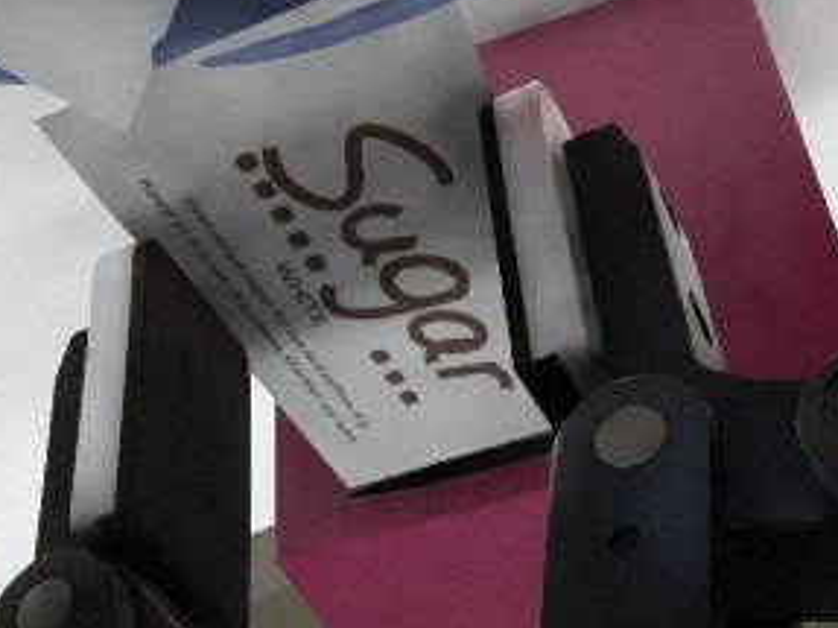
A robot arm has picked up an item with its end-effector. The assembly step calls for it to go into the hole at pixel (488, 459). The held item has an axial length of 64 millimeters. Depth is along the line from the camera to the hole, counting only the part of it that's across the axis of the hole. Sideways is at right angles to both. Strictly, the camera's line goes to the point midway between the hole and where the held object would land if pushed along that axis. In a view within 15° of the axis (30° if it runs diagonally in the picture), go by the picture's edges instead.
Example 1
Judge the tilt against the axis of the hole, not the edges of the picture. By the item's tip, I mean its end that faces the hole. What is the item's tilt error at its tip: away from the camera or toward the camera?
The tip is off by 4° toward the camera.
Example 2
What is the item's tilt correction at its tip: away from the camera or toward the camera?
The tip needs 4° away from the camera.
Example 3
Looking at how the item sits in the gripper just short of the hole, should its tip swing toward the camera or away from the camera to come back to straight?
Its tip should swing 4° away from the camera.
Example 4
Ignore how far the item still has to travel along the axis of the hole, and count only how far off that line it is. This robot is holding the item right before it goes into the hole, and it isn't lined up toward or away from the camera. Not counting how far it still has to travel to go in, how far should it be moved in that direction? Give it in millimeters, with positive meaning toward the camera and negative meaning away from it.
-6.8 mm
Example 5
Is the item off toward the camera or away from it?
toward
